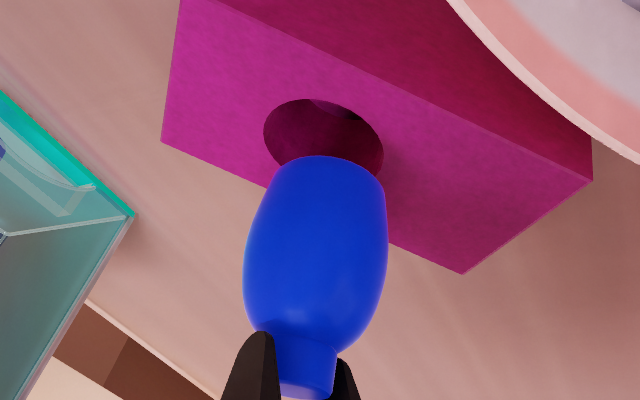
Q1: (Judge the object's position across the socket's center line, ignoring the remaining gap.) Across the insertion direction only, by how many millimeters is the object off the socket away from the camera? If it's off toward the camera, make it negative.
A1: -2.9 mm
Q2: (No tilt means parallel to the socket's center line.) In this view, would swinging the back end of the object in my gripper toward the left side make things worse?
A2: No
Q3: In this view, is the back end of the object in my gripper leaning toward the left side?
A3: No
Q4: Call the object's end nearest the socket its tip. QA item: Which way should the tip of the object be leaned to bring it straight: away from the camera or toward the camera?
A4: The tip should be leaned 4° away from the camera.
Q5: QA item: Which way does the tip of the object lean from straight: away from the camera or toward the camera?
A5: The tip leans 4° toward the camera.
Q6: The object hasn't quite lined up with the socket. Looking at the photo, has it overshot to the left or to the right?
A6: It has overshot to the right.
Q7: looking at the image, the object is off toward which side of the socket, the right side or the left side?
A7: the right side
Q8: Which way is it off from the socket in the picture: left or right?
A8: Right
